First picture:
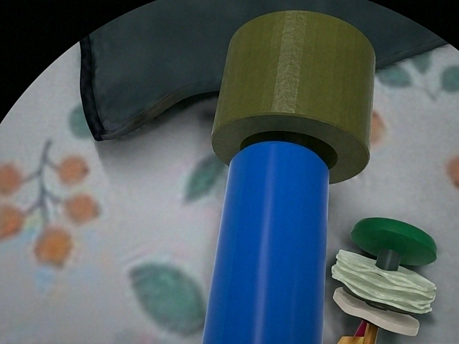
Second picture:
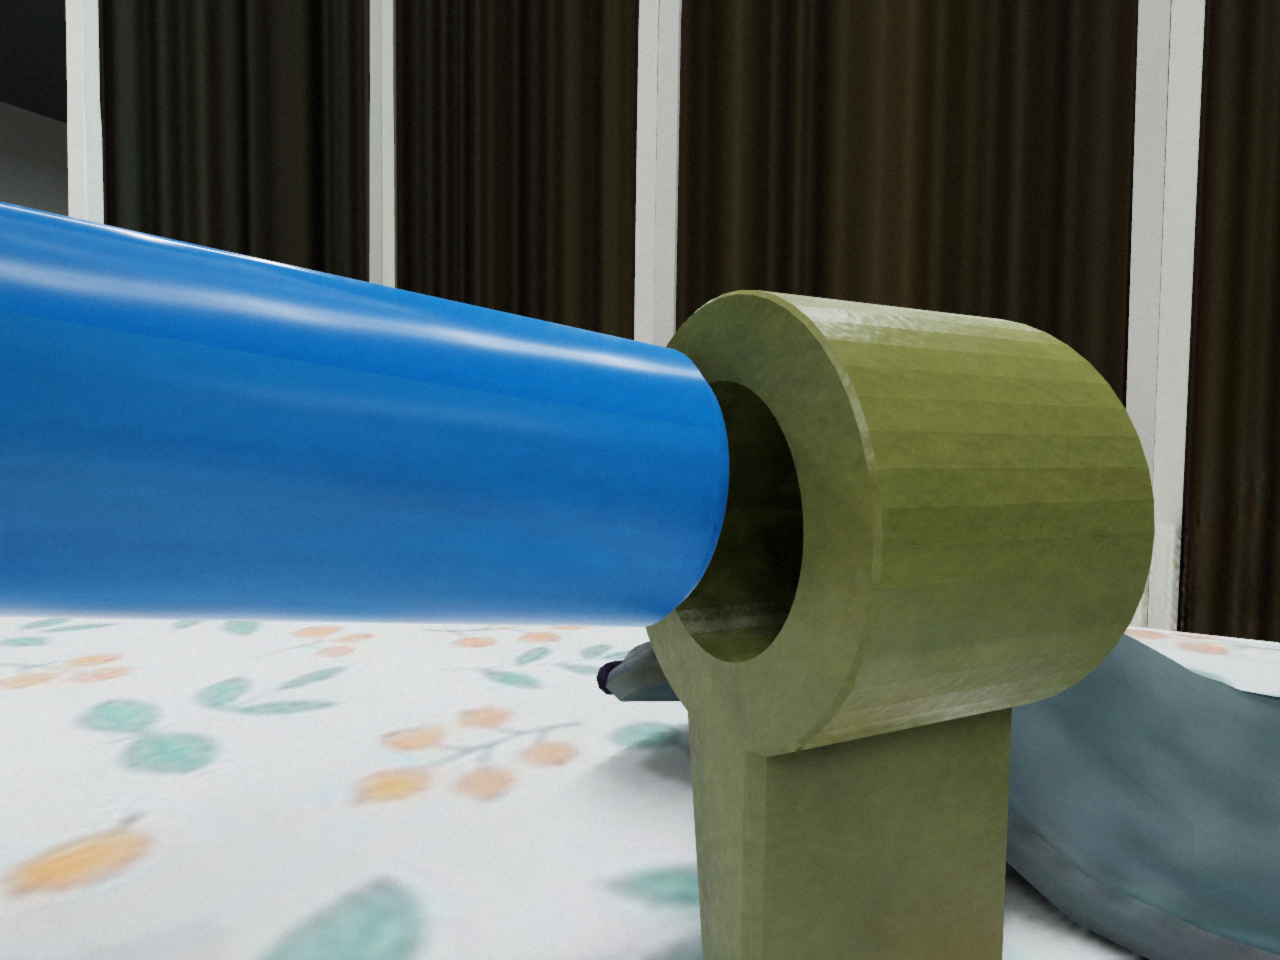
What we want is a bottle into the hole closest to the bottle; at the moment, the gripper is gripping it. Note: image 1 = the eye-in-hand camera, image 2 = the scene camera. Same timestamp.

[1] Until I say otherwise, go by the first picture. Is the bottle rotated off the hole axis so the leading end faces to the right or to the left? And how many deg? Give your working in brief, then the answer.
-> Leading end at [279, 166]
50 mm back along its center line: [265, 303]
If it were straight, that would be at [260, 307]
The difference has a component of 4.9 px to the right
At about 3.22 px/mm, that's 4.9 / 3.22 = 1.5 mm
Its back end leans asin(1.5 / 50) = 2° that way, so its leading end points to the left
Final answer: 2° left
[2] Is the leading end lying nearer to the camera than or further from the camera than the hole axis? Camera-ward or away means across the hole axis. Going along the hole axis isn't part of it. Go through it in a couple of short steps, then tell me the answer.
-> The first picture: leading end at [279, 166], hole at [288, 154]
The second picture: leading end at [660, 488], hole at [716, 520]
Let g be the gap along the axis, d the offset away from the first picture's camera, and s the offset to the right in the first picture
s ≈ -2.6 mm
In the first picture it looks 4.3 mm out along the axis: 0.9 g + 0.44 d = 4.3
In the second picture it looks -4.3 mm across the axis (down is positive): 0.99 d + 0.11 s = -4.3
Solving: g = 6.8 mm, d = -4.1 mm
Final answer: nearer
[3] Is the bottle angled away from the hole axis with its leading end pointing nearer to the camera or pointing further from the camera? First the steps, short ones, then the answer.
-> If it were straight, the bottle would be seen about 65° from end-on
It's seen about 58° from end-on
Its back end leans 65 - 58 = 7° nearer to the camera, so its leading end points further from the camera
Final answer: further
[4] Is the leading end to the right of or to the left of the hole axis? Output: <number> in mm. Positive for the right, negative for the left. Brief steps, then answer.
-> Leading end at [279, 166], hole at [288, 154]
Gap along the axis ≈ 6.8 mm
Pushed straight in, it lands at [281, 149]
Its miss has a component of 7.2 px to the left
Scale that way ≈ 2.77 px/mm
Offset = 7.2 / 2.77 = 2.6 mm
Final answer: -2.6
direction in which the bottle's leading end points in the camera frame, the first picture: [0.13, -0.85, 0.51]
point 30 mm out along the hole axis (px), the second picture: [484, 529]
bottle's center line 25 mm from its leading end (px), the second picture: [466, 465]
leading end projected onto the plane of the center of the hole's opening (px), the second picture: [706, 487]
